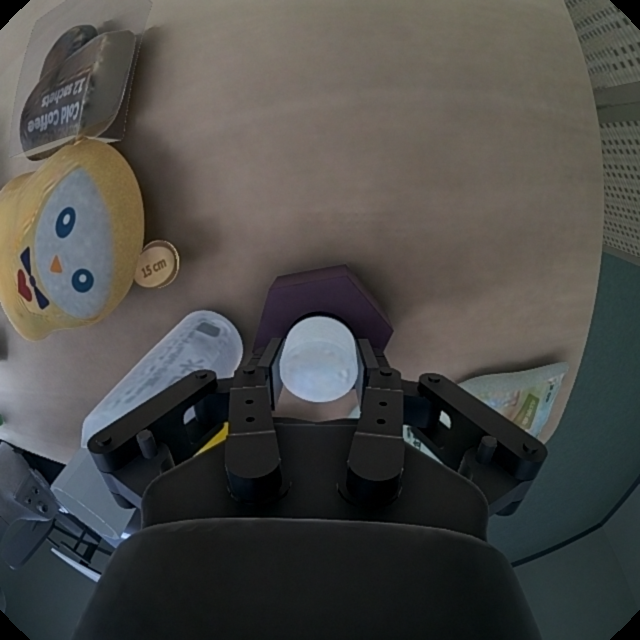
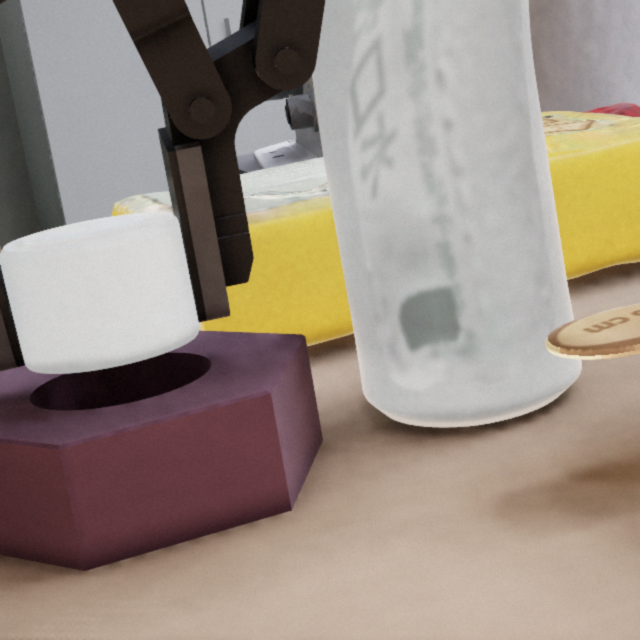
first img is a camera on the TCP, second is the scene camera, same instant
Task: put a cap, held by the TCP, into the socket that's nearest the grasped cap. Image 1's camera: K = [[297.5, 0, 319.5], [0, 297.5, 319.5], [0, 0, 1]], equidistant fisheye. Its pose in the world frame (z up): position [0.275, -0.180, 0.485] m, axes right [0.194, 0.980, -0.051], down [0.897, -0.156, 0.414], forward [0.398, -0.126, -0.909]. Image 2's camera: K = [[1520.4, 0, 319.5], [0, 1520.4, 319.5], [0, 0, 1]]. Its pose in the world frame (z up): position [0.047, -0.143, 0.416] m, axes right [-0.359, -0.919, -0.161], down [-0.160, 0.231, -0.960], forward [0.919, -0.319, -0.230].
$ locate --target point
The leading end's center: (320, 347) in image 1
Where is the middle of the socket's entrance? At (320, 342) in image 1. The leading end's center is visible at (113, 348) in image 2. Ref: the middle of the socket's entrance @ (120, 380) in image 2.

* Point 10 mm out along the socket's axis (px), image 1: (319, 352)
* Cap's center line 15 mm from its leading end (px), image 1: (319, 362)
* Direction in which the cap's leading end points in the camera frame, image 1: [0.05, -0.43, 0.90]
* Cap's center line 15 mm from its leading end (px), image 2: (98, 278)
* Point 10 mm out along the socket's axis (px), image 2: (111, 334)
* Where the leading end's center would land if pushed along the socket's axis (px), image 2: (119, 382)
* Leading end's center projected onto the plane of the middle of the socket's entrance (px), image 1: (321, 340)
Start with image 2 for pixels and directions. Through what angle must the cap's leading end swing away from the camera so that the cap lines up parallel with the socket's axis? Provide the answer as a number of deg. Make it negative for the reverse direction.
1
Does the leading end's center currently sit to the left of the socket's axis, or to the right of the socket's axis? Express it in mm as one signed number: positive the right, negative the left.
-0.3
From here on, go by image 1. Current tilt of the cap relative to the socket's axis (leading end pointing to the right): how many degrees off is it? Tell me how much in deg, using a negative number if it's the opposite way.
0
